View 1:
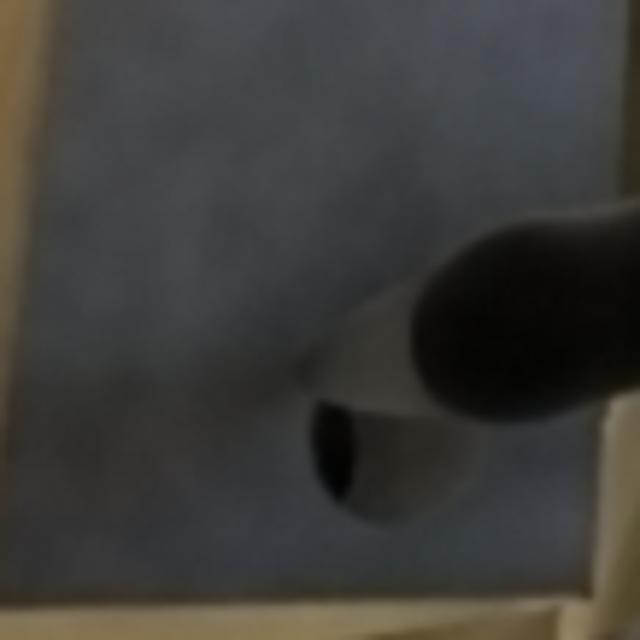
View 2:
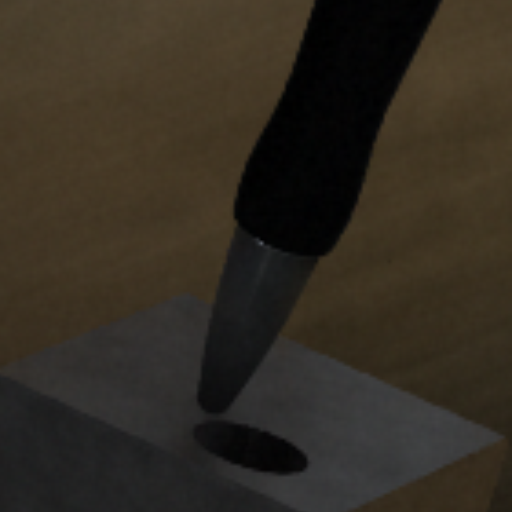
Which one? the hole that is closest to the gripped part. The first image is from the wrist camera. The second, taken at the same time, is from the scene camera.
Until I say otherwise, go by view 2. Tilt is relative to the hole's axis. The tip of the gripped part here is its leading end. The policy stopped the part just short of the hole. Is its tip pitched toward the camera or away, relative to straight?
Its tip is pitched away from the camera.

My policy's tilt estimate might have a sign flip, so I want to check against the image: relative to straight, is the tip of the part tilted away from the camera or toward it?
The tip is tilted away from the camera.

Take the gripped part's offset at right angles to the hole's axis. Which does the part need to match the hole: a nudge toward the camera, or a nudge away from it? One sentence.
It needs a nudge toward the camera.

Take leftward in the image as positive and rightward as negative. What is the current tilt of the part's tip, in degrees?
5°

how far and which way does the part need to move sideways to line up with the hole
4.3 mm right
